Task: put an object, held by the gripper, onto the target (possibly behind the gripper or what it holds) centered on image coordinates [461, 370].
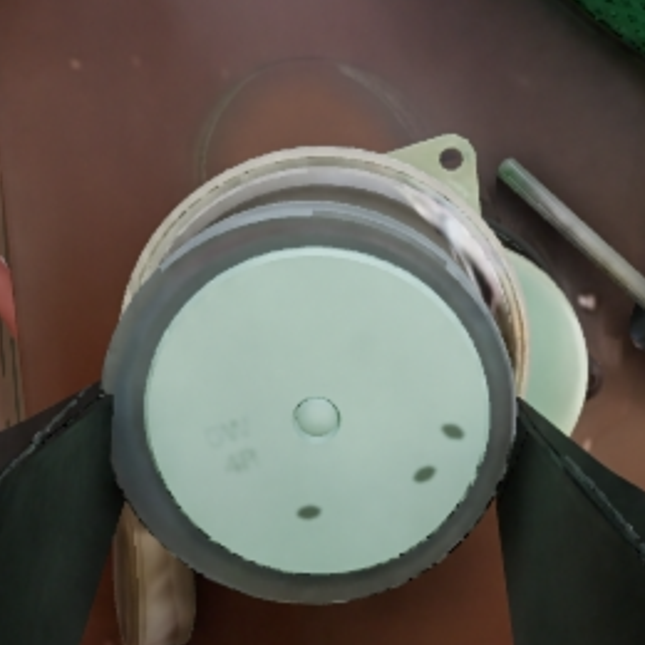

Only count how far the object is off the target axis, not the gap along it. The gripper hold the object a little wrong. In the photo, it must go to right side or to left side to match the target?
Right side

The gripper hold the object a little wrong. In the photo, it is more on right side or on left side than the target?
Left side

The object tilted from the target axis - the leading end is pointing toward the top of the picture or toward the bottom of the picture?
Up

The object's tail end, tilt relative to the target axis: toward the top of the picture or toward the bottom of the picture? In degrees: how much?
Down, 12°

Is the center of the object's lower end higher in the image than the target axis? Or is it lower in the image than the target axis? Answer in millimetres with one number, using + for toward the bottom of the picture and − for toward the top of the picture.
-7.3

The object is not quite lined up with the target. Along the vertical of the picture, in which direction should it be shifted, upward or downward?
Downward

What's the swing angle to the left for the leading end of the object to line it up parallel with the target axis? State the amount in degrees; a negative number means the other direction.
3

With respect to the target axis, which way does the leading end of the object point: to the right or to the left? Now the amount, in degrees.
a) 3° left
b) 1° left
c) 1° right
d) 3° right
d

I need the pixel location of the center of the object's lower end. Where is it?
[326, 346]

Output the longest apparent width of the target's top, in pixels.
259 px

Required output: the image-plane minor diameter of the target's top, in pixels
252 px

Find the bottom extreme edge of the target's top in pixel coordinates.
[462, 500]

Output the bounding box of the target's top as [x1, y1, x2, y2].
[335, 244, 588, 500]

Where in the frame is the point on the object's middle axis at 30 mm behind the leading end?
[316, 406]

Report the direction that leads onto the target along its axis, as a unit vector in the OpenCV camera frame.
[-0.03, 0.03, 1.00]

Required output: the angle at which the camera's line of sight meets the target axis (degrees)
11°

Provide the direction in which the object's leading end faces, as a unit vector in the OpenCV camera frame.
[0.01, -0.18, 0.98]

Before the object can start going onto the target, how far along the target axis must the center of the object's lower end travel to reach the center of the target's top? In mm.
Unclear when looking along the axis: probably 10 to 29 mm. A side view would settle it.

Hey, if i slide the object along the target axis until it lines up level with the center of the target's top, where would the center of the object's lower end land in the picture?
[326, 337]

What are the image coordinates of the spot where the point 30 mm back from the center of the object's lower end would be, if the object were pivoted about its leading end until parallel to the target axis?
[325, 366]

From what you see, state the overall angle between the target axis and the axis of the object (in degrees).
12°
